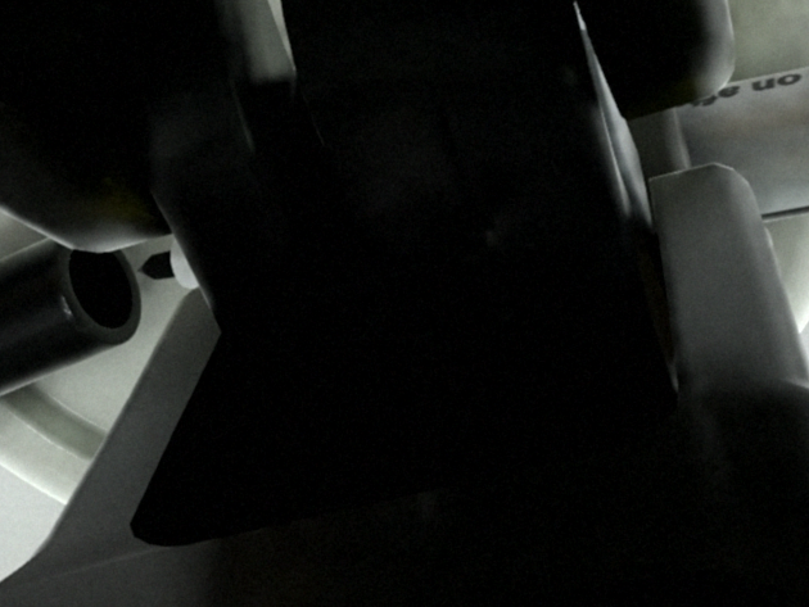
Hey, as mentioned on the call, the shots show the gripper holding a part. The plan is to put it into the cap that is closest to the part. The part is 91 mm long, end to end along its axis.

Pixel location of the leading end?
(136, 270)
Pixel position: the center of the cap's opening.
(101, 283)
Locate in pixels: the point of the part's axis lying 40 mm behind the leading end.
(642, 173)
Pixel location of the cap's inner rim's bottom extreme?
(120, 327)
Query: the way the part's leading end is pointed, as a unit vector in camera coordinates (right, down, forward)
[-0.95, 0.19, 0.24]
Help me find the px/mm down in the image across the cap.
12.7
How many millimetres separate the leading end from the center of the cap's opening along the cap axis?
4.6 mm
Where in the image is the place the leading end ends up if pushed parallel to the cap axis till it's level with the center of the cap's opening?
(89, 291)
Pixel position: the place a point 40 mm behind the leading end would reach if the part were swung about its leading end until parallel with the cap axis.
(600, 70)
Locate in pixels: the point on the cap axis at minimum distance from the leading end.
(148, 263)
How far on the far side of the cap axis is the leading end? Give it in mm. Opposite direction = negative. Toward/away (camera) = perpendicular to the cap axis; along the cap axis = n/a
-1.9
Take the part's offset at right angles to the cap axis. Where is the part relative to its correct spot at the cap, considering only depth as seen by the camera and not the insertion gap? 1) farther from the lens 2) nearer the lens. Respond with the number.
2
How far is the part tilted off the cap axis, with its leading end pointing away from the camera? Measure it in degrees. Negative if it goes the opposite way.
-4
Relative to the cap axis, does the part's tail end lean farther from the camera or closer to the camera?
Farther
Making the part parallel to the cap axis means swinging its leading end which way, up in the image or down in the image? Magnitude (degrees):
Down, 11 degrees
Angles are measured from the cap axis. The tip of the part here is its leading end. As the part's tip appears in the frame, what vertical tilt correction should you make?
Tip tilted down
